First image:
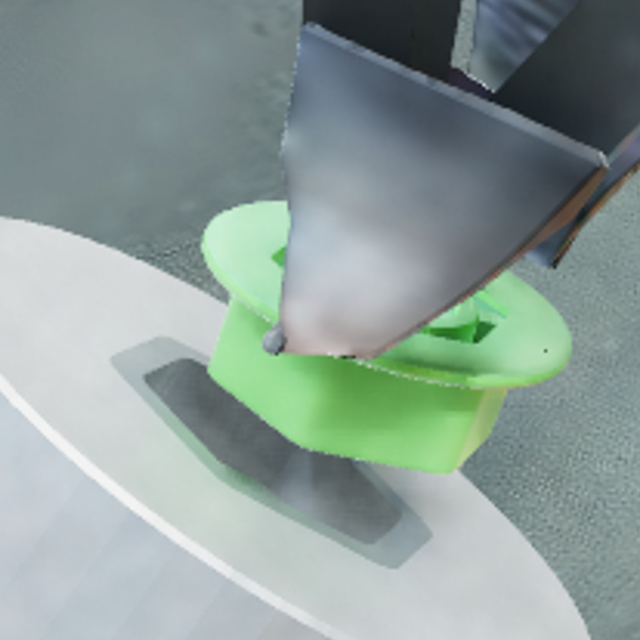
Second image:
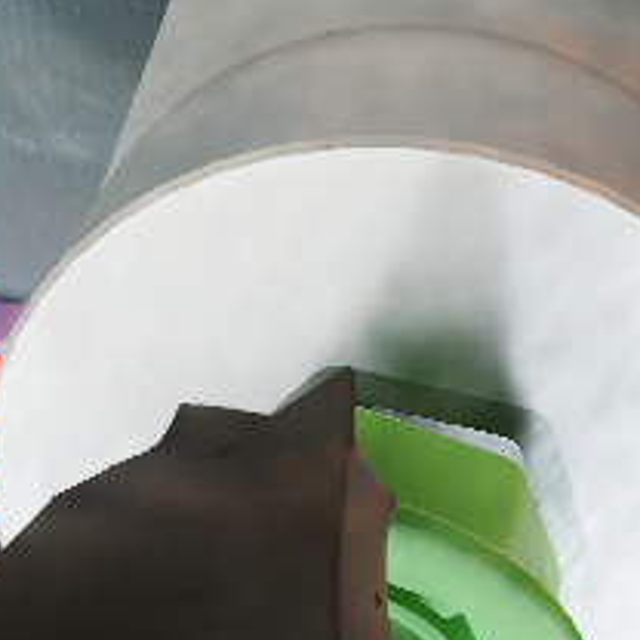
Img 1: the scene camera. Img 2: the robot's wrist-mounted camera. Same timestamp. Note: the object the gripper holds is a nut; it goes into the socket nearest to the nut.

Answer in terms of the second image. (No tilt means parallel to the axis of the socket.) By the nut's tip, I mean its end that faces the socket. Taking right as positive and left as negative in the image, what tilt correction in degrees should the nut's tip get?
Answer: -9°
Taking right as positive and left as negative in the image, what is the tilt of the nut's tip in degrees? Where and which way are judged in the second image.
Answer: 9°
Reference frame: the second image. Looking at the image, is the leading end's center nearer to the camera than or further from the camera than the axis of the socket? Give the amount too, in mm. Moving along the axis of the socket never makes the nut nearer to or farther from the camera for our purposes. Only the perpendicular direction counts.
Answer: 6.4 mm nearer
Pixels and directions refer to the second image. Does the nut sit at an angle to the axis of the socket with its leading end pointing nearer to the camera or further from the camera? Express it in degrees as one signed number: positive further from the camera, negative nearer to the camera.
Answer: -15
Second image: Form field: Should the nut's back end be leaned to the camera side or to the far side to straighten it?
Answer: The back end should be leaned 15° to the camera side.
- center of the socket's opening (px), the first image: (275,448)
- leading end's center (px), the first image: (350,404)
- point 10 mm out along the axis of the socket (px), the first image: (339,360)
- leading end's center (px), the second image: (397,521)
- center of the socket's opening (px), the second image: (395,536)
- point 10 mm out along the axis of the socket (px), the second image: (384,616)
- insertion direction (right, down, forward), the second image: [0.08, -0.57, 0.82]
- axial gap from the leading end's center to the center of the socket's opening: 5.9 mm
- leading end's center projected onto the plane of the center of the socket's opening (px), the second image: (403,476)
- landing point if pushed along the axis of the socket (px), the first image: (314,455)
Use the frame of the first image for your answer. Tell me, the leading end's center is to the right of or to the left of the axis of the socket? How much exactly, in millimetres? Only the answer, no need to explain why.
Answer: 3.2 mm right
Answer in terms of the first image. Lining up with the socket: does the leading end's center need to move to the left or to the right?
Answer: left
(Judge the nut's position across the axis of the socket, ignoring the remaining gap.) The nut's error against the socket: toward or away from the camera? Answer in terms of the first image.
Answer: Away
